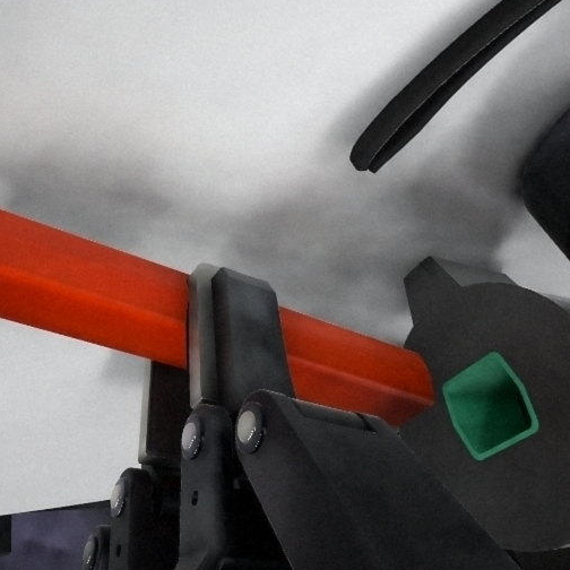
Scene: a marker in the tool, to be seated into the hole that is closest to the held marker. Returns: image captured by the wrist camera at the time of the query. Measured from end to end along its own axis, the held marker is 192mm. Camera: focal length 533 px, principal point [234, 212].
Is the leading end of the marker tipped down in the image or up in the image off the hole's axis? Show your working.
Leading end at [407, 390]
50 mm back along its center line: [269, 347]
If it were straight, that would be at [270, 380]
The difference has a component of 32.9 px up in the image
At about 3.91 px/mm, that's 32.9 / 3.91 = 8.4 mm
Its rear end leans asin(8.4 / 50) = 10° that way, so its leading end points down in the image
Answer: Down
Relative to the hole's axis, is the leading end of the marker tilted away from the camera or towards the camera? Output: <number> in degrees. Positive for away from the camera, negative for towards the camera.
-3
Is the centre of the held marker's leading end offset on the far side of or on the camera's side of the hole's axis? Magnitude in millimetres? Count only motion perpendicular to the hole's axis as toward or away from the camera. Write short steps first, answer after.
Leading end at [407, 390], hole at [486, 405]
Gap along the axis ≈ 18.0 mm
Pushed straight in, it lands at [447, 393]
Its miss has a component of 38.2 px away from the camera
Scale that way ≈ 2.81 px/mm
Offset = 38.2 / 2.81 = 13.6 mm
Answer: Far side, 13.6 mm
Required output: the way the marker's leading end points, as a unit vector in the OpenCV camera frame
[0.86, 0.35, 0.36]
